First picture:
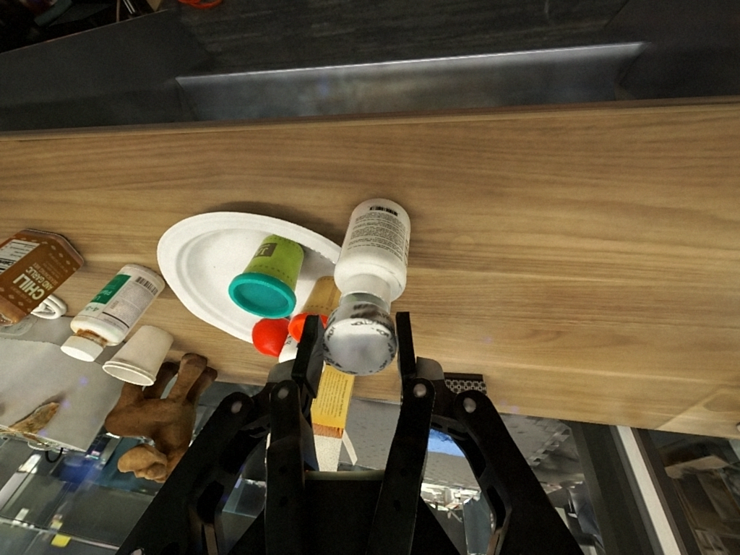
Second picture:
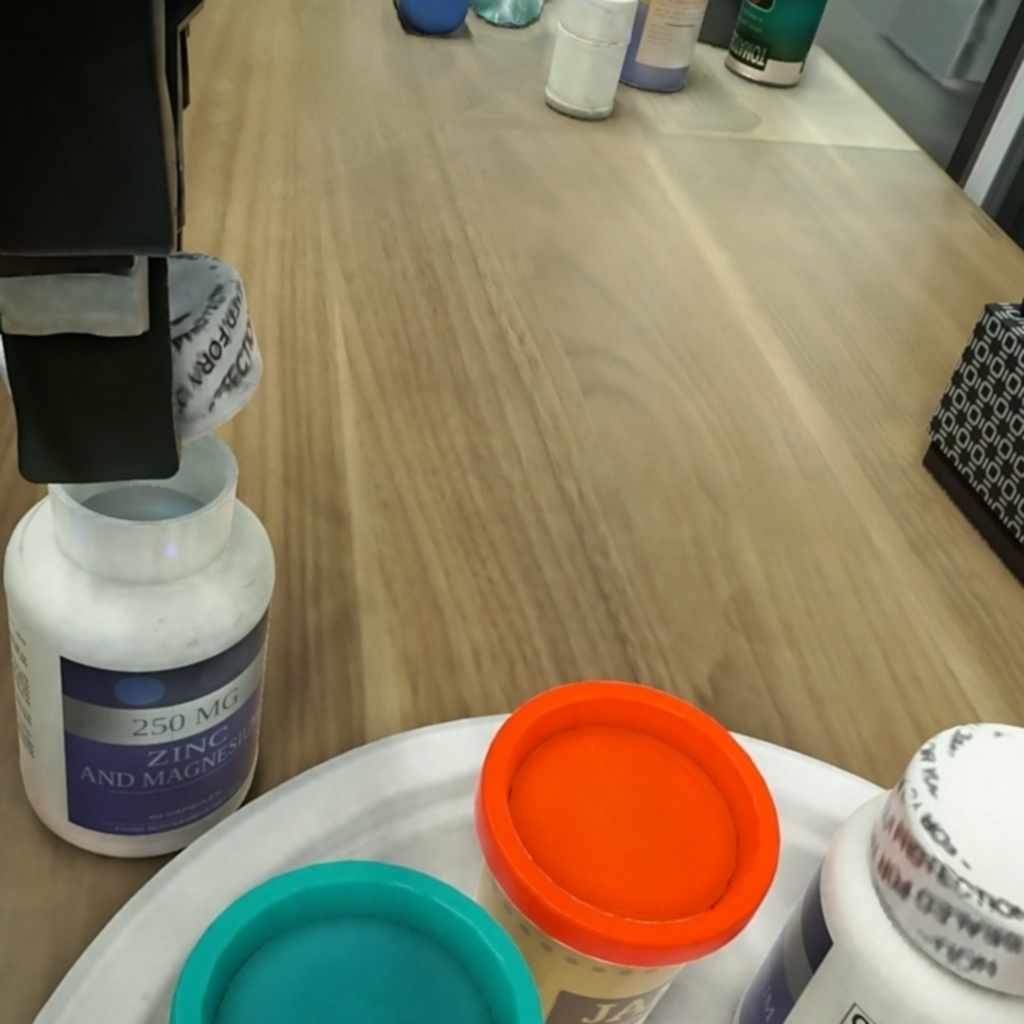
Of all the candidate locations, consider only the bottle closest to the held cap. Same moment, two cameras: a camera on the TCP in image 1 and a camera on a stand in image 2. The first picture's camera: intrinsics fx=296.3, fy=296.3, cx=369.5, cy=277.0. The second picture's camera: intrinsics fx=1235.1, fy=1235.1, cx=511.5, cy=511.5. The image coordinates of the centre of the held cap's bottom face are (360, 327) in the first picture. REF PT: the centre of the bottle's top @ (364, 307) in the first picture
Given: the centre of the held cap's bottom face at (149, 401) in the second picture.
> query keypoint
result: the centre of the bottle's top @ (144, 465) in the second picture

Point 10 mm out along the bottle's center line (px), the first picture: (361, 322)
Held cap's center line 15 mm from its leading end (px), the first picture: (358, 346)
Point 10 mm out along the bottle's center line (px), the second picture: (144, 418)
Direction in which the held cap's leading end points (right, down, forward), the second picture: [0.14, 0.81, 0.57]
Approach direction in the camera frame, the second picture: [-0.19, 0.76, 0.62]
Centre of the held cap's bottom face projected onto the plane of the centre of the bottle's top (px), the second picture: (148, 466)
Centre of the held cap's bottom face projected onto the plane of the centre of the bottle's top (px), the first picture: (364, 308)
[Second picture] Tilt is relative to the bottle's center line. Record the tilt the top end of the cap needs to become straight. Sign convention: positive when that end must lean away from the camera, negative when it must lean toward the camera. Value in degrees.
-8°
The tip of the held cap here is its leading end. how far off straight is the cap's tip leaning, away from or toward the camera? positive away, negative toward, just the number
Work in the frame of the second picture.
-8°
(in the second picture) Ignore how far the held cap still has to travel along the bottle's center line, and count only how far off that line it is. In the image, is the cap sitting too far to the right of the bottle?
Yes
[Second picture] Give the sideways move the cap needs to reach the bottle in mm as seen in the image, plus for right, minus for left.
-0.6 mm
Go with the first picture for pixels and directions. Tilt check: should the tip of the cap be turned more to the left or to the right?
right
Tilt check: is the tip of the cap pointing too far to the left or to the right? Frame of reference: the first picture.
left
